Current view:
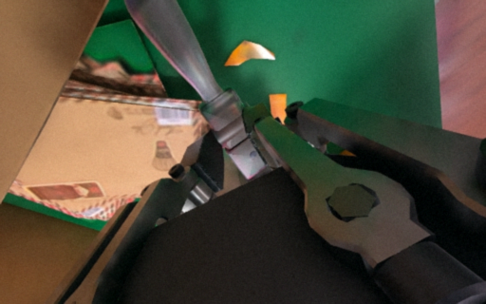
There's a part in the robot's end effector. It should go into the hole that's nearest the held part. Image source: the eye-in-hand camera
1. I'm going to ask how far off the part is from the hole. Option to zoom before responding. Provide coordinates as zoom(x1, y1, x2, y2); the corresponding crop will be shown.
zoom(160, 50, 360, 250)
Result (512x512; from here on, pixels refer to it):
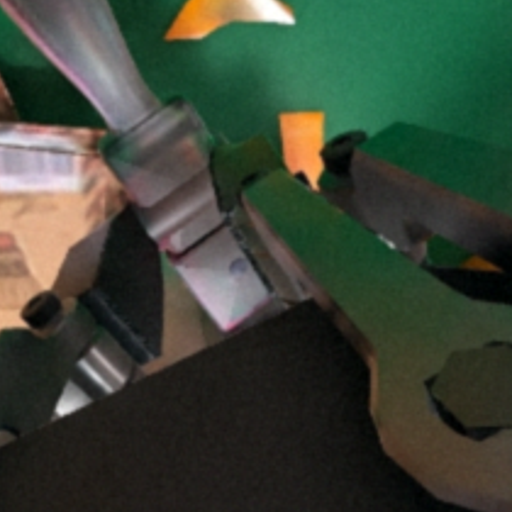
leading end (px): [251, 290]
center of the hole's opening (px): [257, 286]
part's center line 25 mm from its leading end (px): [215, 236]
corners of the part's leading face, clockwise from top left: [204, 300], [274, 250], [305, 278], [225, 335]
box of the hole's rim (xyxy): [205, 238, 320, 339]
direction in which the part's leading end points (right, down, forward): [0.50, 0.71, 0.50]
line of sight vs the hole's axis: 50°
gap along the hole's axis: 1.6 mm
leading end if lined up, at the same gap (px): [255, 283]
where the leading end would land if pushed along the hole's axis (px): [253, 293]
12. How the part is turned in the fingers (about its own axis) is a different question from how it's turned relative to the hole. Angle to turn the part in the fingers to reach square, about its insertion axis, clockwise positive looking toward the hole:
+14°
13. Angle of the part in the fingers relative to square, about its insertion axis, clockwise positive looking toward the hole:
-14°
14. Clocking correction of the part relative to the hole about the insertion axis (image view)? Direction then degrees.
CW 12 deg
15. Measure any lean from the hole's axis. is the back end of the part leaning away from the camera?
yes
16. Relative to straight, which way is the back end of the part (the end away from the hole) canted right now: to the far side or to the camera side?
Far side
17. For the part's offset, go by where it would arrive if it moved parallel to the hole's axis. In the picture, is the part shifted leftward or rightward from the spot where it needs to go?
It's shifted leftward.
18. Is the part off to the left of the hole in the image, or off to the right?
It's off to the left.
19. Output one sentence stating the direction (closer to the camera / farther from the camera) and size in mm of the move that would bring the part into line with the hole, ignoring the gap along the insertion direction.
Move it 2.2 mm farther from the camera.
